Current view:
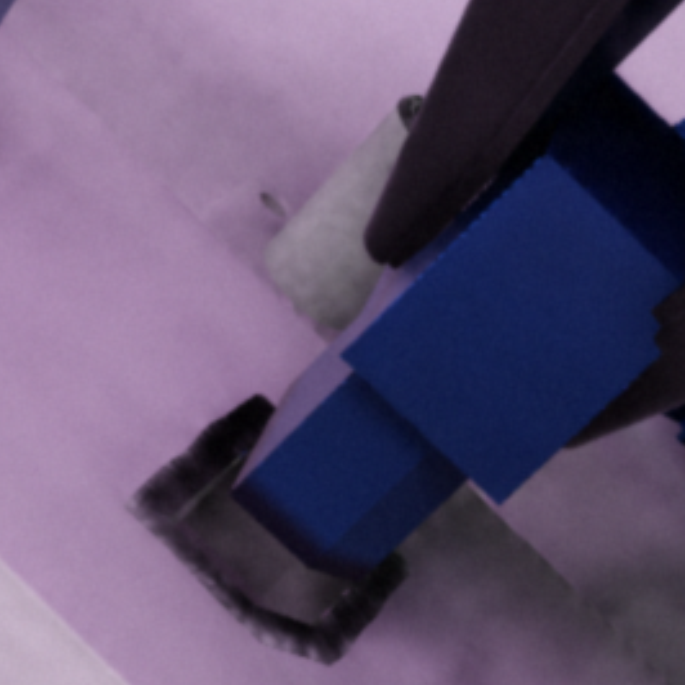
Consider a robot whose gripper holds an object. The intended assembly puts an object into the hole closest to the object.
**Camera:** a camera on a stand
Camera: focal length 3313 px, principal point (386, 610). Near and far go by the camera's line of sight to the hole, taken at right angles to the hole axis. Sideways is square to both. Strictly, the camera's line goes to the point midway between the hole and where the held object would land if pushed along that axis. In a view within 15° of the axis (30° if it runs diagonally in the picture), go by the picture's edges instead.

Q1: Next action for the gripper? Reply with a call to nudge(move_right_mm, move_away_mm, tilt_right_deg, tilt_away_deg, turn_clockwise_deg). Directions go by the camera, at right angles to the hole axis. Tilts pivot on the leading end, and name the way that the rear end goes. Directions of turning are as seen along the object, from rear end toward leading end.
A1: nudge(0.3, -0.5, -1, -2, 0)
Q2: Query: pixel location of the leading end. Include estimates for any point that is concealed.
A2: (317, 491)
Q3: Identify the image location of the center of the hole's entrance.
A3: (285, 531)
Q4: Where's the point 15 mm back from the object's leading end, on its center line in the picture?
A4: (497, 316)
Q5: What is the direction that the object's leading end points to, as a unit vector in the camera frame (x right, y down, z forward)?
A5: [-0.67, 0.62, 0.40]
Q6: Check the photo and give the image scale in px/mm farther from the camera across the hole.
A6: 7.7
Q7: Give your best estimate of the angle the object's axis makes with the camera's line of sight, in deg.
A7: 67
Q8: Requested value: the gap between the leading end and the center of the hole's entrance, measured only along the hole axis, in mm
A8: 3.0
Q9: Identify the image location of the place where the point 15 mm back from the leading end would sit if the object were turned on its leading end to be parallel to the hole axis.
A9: (491, 314)
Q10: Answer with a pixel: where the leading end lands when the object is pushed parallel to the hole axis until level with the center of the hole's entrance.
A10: (284, 525)
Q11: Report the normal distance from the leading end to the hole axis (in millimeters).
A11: 0.6
